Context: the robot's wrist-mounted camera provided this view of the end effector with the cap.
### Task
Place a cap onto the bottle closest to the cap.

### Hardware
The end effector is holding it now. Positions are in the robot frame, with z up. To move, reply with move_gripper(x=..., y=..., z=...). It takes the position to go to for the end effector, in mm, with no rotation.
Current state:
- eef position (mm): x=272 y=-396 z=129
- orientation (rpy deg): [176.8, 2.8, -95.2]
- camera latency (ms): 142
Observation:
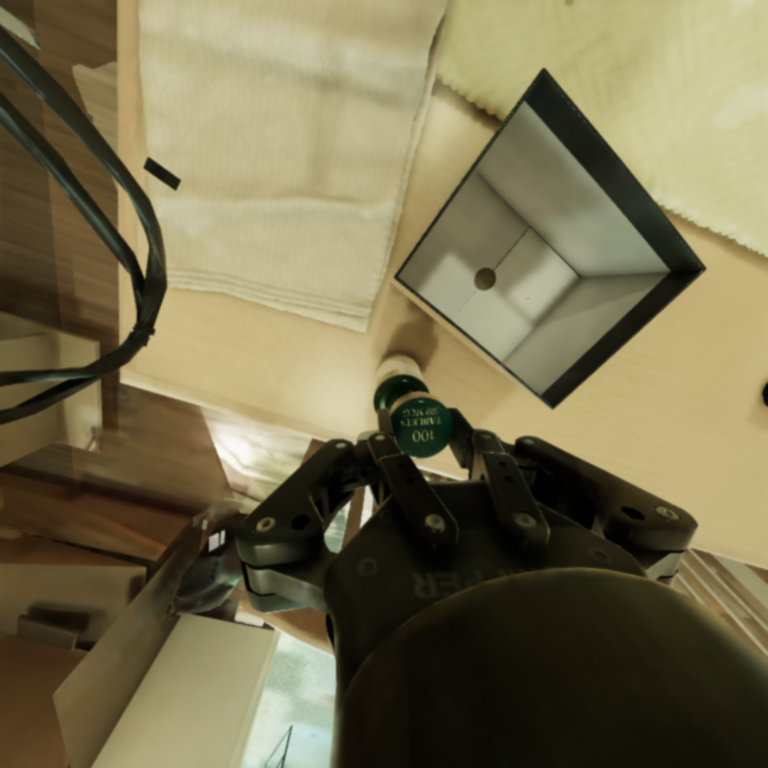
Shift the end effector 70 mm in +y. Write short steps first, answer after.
Now at x=272 y=-396 z=129
Move by x=0 y=70 z=0
x: 272 + 0 = 272
y: -396 + 70 = -326
z: 129 + 0 = 129
Answer: move_gripper(x=272, y=-326, z=129)
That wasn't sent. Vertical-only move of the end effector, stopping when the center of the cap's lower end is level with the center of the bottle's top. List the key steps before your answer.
Now at x=272 y=-396 z=129
Move by x=0 y=0 z=-32
x: 272 + 0 = 272
y: -396 + 0 = -396
z: 129 - 32 = 97
Answer: move_gripper(x=272, y=-396, z=97)
